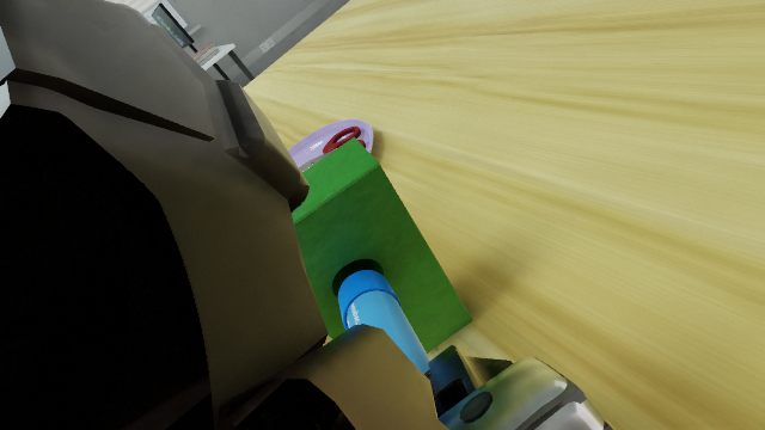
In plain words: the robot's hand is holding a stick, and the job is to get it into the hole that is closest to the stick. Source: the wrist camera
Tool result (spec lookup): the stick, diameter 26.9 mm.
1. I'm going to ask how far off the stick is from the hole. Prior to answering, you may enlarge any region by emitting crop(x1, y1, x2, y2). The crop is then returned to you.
crop(280, 220, 430, 370)
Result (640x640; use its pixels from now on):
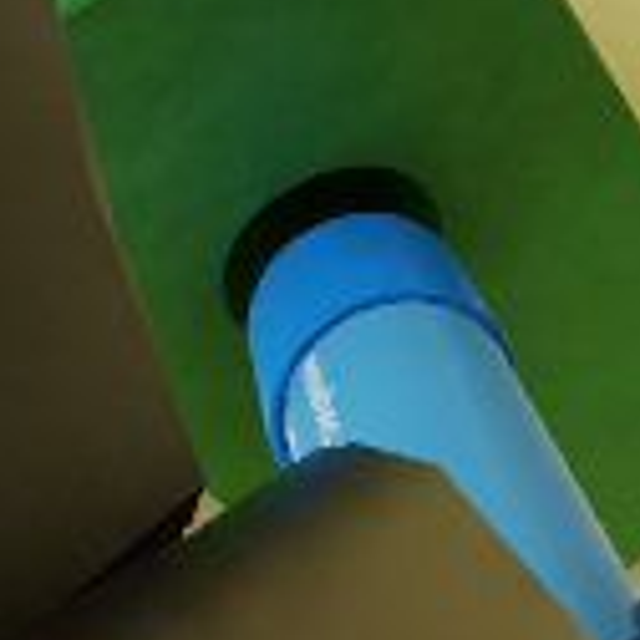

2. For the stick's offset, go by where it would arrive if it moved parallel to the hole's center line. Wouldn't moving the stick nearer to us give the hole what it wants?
Yes

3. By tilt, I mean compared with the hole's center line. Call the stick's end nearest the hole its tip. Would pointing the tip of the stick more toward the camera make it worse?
No

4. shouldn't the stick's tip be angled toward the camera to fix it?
yes

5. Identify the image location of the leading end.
(358, 313)

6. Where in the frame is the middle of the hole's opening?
(334, 259)

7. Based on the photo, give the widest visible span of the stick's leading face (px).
226

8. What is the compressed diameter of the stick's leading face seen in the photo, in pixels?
193

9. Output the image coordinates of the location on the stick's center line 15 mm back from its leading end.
(384, 378)

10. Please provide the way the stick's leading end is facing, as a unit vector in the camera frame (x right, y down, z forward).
[-0.24, -0.25, 0.94]

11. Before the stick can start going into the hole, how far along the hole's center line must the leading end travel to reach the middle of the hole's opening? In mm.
7.3 mm

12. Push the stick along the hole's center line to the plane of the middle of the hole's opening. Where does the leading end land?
(338, 273)

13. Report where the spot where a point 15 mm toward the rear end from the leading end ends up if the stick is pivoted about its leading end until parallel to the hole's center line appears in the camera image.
(402, 406)
